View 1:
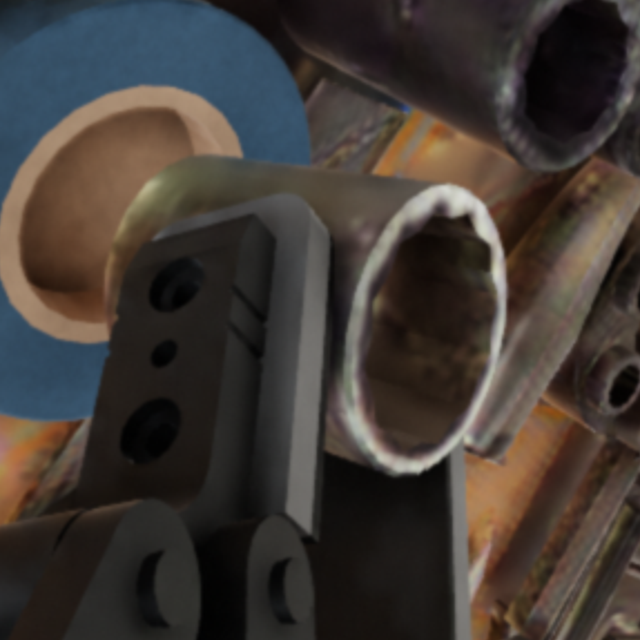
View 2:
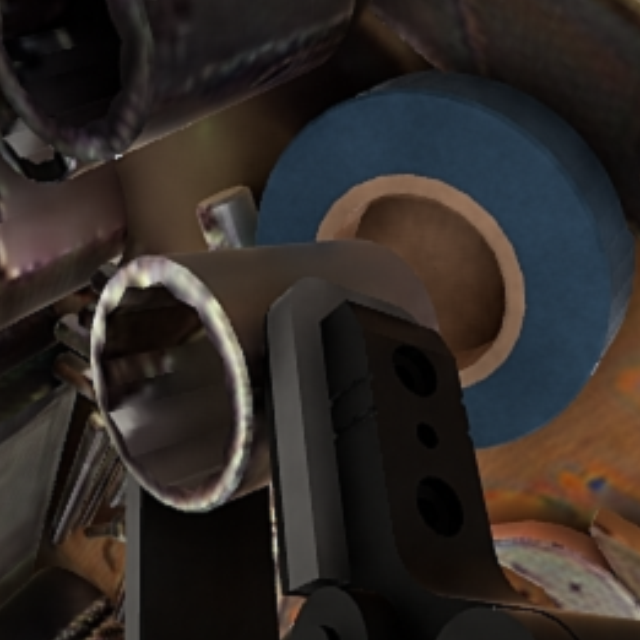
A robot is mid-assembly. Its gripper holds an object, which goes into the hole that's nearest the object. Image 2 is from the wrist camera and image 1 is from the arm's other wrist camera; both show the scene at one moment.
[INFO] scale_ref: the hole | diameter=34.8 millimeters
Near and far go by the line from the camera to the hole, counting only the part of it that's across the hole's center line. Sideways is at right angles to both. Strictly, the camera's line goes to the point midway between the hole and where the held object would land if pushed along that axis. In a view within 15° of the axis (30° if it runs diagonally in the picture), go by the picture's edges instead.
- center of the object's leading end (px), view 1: (194, 269)
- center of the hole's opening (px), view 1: (130, 216)
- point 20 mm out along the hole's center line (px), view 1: (199, 272)
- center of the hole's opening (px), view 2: (410, 290)
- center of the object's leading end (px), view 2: (357, 338)
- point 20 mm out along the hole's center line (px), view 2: (357, 337)
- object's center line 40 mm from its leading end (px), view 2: (162, 388)
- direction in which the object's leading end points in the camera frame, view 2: [0.71, -0.23, 0.66]
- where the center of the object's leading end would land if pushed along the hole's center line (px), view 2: (409, 292)
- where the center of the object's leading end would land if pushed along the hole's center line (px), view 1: (127, 215)
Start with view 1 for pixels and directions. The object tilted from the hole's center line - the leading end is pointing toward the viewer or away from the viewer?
toward
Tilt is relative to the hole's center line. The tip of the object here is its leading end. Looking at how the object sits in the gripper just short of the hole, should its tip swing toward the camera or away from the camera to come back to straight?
Its tip should swing 2° away from the camera.
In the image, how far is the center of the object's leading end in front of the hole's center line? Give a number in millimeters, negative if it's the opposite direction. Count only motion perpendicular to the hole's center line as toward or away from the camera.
+0.6
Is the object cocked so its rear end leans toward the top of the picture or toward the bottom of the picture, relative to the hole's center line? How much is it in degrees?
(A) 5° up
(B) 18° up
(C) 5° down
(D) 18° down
B
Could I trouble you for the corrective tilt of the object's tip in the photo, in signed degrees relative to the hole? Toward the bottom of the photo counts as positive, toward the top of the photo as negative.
-18°
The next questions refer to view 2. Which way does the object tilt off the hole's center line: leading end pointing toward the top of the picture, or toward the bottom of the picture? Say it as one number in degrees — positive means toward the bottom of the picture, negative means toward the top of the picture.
+18
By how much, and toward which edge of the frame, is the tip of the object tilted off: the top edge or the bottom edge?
18° toward the bottom edge
